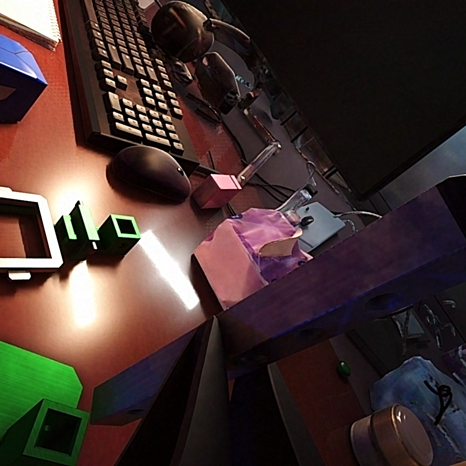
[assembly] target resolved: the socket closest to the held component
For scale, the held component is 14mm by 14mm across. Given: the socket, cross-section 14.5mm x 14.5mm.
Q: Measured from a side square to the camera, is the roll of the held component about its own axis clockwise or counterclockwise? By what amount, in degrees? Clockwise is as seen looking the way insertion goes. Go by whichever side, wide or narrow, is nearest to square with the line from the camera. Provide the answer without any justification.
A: 28° clockwise

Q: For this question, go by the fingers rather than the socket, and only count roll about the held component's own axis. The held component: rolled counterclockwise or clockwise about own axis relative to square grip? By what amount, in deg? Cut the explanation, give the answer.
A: 12° counterclockwise

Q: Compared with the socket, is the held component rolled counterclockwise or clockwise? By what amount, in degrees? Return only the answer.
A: 12° counterclockwise

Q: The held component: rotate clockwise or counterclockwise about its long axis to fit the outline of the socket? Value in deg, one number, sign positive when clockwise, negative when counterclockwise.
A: 12

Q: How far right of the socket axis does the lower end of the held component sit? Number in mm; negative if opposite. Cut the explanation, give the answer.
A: 4.9

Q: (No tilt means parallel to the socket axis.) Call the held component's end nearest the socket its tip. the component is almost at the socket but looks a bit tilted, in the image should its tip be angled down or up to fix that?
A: its tip should be angled down.

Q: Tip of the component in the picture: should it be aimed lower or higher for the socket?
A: lower

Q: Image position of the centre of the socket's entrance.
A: (59, 432)

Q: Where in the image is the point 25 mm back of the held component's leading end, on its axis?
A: (135, 393)

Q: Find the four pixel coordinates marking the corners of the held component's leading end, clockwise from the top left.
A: (92, 390), (121, 393), (118, 426), (87, 424)

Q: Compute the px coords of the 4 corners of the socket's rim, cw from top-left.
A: (48, 409), (80, 419), (69, 455), (35, 446)

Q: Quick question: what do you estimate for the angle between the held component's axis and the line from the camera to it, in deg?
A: 27

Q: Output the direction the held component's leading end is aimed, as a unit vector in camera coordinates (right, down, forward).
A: [-0.65, 0.50, 0.57]

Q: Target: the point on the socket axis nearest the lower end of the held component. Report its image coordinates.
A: (94, 406)

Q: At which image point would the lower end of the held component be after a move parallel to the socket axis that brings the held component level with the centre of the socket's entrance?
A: (69, 433)
